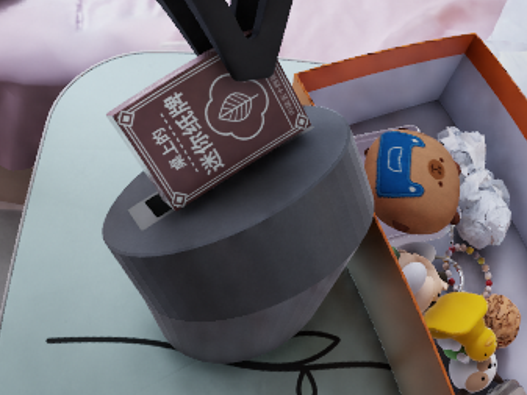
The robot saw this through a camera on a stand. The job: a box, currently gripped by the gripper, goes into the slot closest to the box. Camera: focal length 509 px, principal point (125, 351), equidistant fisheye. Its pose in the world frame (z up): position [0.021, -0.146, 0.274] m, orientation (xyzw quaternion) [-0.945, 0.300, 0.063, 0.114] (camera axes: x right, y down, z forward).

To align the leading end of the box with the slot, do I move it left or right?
Left
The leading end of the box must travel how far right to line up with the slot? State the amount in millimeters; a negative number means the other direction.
-7.3
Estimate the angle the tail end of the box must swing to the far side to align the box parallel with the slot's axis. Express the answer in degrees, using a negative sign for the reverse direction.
-4
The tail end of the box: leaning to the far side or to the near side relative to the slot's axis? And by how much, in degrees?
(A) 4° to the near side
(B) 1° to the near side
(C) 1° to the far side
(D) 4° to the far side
D
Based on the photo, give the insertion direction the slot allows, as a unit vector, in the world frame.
[0.00, -0.67, -0.74]
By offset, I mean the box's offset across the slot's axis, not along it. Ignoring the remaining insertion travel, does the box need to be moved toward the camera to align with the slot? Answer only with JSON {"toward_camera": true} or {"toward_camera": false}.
{"toward_camera": false}
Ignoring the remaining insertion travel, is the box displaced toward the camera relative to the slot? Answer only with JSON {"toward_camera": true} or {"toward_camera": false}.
{"toward_camera": true}
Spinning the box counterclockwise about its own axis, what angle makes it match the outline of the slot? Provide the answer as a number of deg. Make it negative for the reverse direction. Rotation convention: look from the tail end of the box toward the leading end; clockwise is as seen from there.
-1
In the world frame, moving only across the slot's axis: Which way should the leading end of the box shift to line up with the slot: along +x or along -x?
-x
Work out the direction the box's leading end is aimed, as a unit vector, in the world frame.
[0.02, -0.72, -0.69]
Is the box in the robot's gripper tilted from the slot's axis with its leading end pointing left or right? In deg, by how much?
Right, 3°
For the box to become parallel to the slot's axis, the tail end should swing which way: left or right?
Right
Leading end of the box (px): (237, 162)
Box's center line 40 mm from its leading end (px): (182, 71)
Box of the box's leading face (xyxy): [163, 121, 312, 212]
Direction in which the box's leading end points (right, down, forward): [0.55, 0.69, 0.48]
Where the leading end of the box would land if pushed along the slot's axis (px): (240, 168)
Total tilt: 5°
